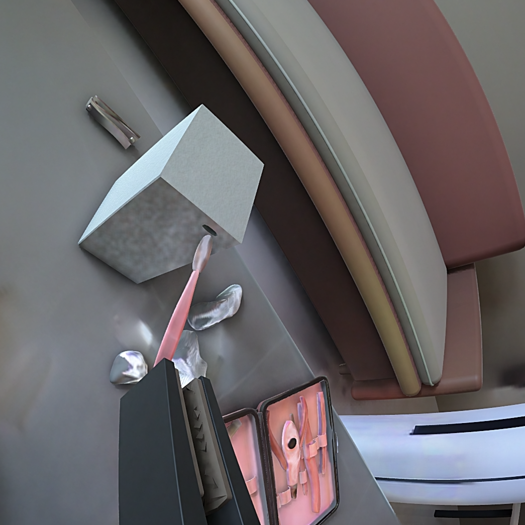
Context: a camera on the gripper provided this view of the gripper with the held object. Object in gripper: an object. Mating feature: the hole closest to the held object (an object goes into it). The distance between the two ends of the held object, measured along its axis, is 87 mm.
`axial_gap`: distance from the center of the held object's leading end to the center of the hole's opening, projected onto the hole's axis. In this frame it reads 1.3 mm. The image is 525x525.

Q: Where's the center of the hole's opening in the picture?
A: x=210, y=230
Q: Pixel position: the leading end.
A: x=209, y=236
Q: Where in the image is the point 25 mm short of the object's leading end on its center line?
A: x=188, y=291
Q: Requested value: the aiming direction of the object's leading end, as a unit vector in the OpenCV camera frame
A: [0.30, -0.89, 0.35]
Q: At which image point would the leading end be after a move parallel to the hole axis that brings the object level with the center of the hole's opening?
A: x=210, y=233
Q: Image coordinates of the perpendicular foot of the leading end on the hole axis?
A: x=209, y=232
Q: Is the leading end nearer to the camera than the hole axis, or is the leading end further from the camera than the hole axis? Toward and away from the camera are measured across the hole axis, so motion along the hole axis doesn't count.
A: Further
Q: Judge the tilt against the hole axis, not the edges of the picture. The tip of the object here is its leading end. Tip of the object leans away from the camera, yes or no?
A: No
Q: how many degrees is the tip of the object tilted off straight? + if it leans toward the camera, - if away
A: +11°
